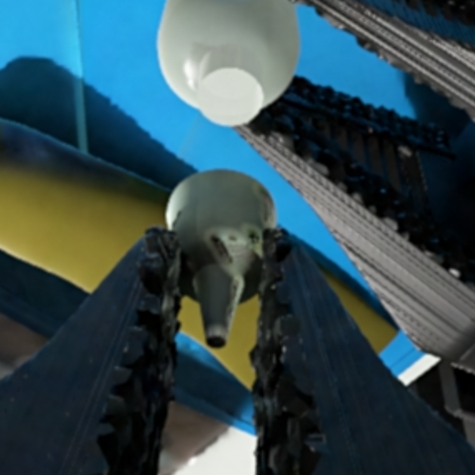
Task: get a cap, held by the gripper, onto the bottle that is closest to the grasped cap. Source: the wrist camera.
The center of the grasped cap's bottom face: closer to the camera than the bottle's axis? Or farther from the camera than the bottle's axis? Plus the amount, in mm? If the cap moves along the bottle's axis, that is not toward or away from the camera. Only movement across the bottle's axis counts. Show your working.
Leading end at (222, 212), bottle at (229, 97)
Gap along the axis ≈ 26.8 mm
Pushed straight on, it lands at (227, 112)
Its miss has a component of 15.2 px farther from the camera
Scale that way ≈ 5.27 px/mm
Offset = 15.2 / 5.27 = 2.9 mm
Answer: farther, 2.9 mm
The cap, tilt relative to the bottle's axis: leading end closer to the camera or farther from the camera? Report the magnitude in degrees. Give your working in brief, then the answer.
If it were straight, the cap would be seen about 38° from end-on
It's seen about 39° from end-on
Its back end leans 39 - 38 = 1° farther from the camera, so its leading end points closer to the camera
Answer: closer, 1°
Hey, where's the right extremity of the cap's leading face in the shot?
(277, 214)
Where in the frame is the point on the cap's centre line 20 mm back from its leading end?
(216, 318)
